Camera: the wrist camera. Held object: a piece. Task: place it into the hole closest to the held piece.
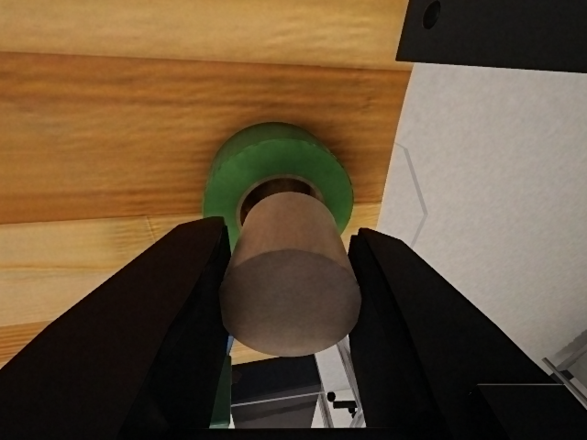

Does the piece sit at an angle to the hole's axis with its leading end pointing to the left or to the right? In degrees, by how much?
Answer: Right, 8°

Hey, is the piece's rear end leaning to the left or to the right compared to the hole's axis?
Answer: Left

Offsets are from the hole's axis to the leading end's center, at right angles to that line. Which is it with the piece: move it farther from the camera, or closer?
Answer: Move it farther from the camera, 4 mm.

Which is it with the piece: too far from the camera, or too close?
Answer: Too close to the camera, 4 mm.

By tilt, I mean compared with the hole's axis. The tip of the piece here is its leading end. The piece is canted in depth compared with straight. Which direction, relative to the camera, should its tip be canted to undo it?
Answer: Toward the camera

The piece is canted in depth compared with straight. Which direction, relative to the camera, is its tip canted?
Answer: Away from the camera
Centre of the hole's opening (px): (282, 215)
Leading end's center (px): (289, 236)
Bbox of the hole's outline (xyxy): [240, 177, 321, 247]
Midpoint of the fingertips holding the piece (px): (289, 263)
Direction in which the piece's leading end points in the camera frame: [-0.01, -0.44, 0.90]

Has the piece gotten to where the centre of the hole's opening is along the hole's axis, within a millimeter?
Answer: No
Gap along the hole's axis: 18 mm
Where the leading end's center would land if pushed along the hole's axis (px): (281, 206)
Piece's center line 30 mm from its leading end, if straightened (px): (314, 321)
